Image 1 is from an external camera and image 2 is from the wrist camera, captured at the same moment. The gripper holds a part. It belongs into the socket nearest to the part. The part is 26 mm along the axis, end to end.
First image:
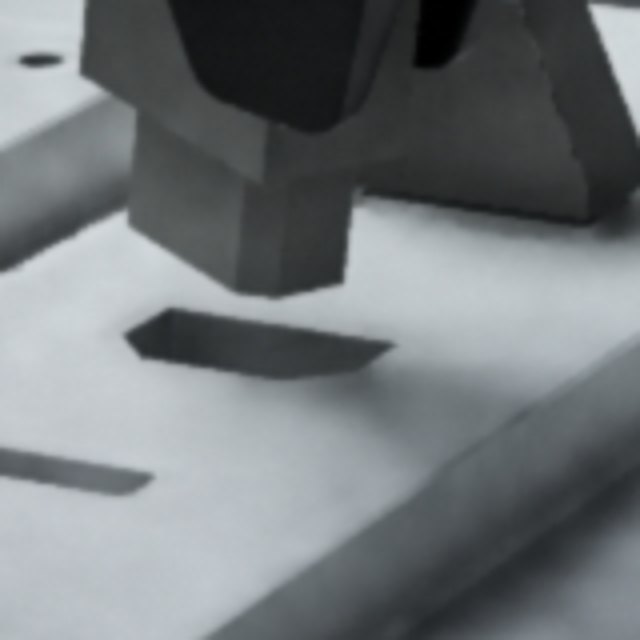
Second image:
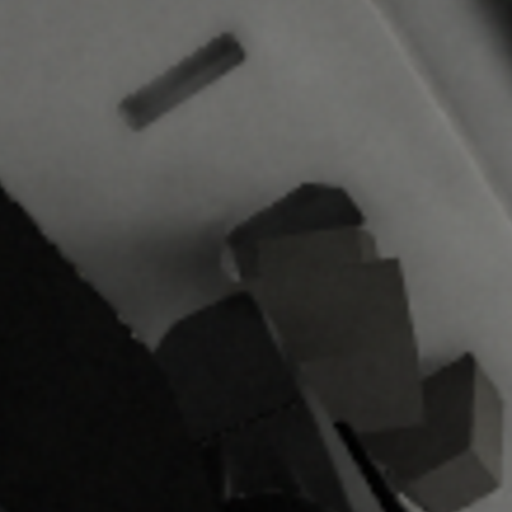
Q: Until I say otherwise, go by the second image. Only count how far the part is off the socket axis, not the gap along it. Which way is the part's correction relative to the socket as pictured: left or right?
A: Left

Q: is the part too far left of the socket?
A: no

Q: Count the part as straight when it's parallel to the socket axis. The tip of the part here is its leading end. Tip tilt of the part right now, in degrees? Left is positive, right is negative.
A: -9°
